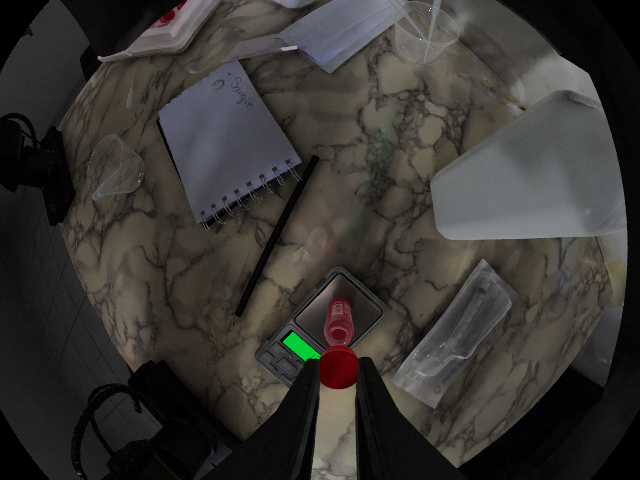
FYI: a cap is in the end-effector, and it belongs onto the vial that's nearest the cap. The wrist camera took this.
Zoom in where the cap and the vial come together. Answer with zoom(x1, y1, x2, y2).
zoom(290, 270, 400, 380)
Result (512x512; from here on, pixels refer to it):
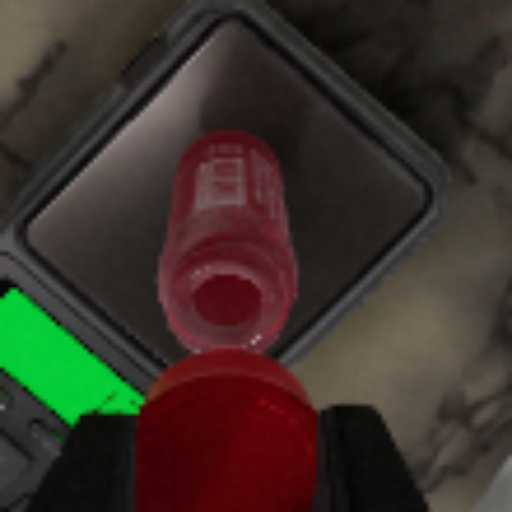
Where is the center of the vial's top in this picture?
(227, 308)
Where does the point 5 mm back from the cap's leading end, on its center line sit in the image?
(226, 450)
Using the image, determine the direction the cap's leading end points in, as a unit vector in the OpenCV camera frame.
[0.08, 0.02, 1.00]
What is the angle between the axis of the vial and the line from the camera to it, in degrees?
22°
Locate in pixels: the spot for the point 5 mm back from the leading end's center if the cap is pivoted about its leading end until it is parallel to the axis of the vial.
(226, 451)
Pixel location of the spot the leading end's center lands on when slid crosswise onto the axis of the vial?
(225, 471)
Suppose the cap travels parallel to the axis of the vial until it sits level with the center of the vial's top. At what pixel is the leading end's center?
(228, 272)
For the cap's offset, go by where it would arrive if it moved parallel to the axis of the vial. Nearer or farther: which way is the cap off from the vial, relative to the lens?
Nearer
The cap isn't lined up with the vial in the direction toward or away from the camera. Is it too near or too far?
Too near
